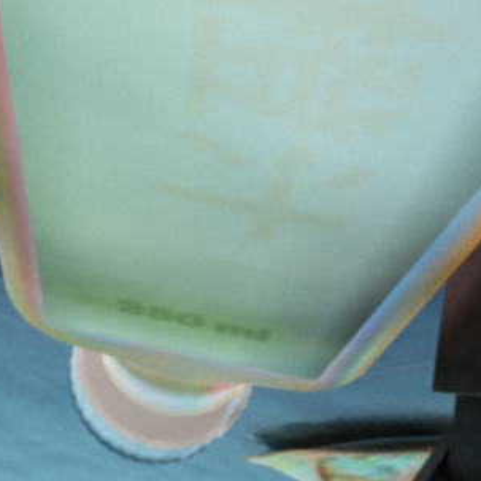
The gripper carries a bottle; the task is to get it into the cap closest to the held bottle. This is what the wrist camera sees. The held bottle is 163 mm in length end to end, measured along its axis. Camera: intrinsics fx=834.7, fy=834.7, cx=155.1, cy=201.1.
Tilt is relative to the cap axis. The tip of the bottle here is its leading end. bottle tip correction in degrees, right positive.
-6.9
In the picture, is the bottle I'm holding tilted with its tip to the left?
No
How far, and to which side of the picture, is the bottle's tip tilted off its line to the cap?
6.9° to the right
